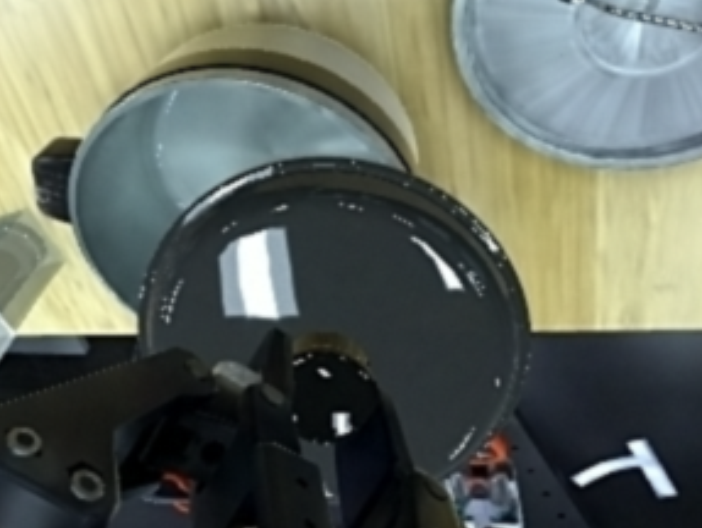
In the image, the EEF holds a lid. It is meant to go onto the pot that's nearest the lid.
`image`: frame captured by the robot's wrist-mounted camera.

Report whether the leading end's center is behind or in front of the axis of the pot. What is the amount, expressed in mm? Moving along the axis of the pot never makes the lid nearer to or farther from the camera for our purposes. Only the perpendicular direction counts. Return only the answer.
Behind, 9.5 mm

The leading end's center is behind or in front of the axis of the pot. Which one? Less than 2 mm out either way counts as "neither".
Behind

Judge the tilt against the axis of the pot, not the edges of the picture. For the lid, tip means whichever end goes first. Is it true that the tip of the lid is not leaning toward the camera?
Yes

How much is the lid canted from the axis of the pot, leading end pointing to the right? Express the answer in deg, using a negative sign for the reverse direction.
-1

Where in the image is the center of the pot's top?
(238, 244)

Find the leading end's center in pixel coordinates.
(326, 341)

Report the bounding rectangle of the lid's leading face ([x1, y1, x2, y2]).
[140, 155, 529, 499]

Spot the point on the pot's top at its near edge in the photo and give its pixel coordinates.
(270, 83)

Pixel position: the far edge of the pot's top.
(216, 361)

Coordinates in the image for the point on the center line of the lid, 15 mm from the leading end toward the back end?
(324, 370)

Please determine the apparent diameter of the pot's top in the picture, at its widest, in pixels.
370 px

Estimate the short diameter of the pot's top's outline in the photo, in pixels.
277 px

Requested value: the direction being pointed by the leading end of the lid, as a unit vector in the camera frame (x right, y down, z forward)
[0.13, -0.27, 0.95]

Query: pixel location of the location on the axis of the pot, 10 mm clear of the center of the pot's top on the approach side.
(231, 264)

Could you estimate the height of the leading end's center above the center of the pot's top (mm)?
22.0 mm

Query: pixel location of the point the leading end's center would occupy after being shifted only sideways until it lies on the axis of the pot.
(221, 290)

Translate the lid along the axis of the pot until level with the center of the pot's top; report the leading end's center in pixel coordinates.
(334, 292)

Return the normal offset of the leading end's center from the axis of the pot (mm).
36.7 mm
